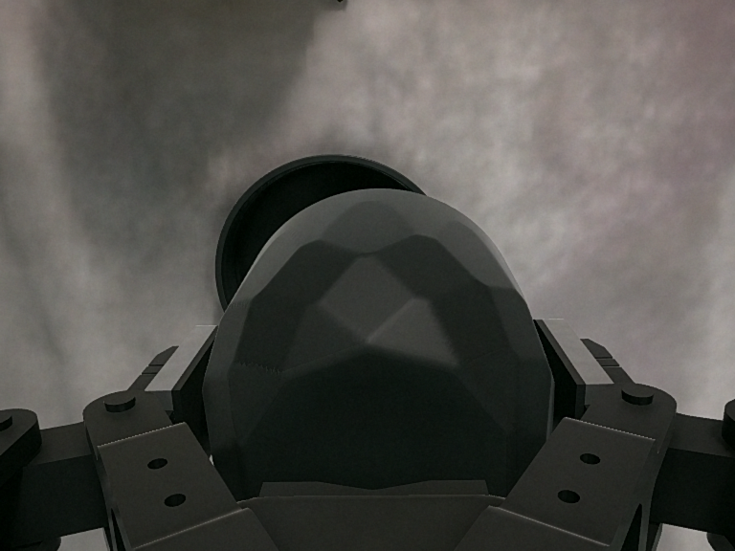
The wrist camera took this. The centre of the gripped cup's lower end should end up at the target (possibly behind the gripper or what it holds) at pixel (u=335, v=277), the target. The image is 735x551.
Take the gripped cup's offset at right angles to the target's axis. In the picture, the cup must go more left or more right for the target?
More left

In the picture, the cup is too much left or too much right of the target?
Too much right

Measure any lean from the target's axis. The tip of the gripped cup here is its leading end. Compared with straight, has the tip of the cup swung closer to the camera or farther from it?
closer
